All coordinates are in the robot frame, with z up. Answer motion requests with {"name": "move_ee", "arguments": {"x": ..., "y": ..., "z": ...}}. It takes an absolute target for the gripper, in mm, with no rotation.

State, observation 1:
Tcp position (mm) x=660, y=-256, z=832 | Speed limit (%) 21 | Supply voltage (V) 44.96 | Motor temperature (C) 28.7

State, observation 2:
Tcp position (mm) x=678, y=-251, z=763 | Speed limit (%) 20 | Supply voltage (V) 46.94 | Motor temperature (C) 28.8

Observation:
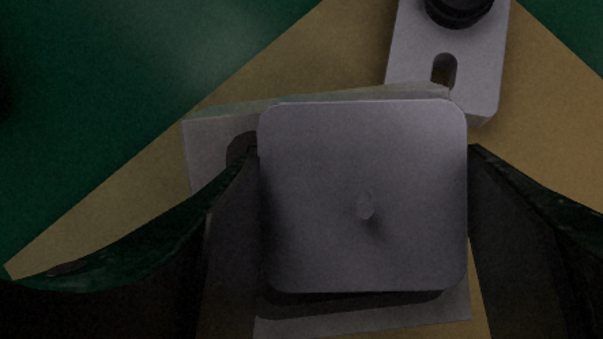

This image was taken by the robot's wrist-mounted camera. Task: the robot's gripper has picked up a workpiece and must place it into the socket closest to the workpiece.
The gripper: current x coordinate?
678
